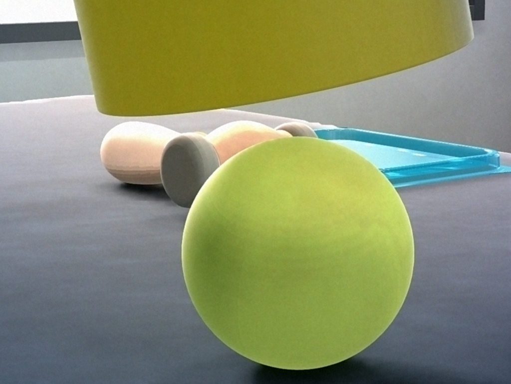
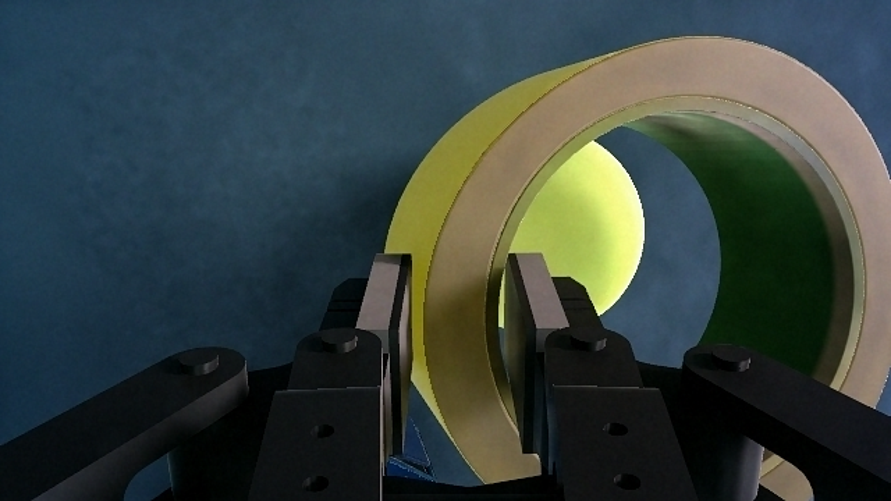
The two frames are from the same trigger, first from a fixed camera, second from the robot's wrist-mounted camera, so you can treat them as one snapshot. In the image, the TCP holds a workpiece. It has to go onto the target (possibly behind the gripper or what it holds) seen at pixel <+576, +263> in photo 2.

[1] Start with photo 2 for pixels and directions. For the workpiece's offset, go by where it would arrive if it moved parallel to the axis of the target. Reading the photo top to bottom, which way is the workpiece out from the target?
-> Toward the top

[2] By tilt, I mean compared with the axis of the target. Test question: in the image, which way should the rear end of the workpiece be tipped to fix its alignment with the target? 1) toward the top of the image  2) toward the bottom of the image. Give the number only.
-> 2

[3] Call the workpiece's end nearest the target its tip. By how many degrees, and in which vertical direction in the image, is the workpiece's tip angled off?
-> 11.0° down

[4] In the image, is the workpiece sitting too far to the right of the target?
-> No

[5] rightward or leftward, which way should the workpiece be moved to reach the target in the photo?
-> rightward
